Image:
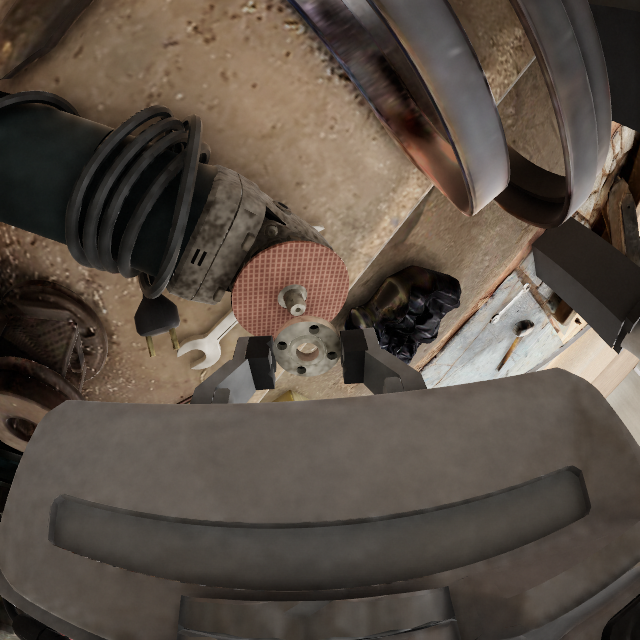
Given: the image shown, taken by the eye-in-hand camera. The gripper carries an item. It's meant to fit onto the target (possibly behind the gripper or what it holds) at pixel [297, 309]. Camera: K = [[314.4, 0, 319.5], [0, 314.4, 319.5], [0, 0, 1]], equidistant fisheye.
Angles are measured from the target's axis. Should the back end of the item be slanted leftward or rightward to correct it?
It should be slanted rightward.
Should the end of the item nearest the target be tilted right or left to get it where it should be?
left
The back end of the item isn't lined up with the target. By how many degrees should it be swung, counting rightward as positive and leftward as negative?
+11.7°
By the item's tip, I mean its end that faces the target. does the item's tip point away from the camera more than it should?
yes
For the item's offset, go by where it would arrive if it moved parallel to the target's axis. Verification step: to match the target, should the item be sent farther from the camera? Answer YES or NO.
NO
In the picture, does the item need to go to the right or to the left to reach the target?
It needs to go to the right.
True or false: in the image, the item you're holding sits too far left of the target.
True
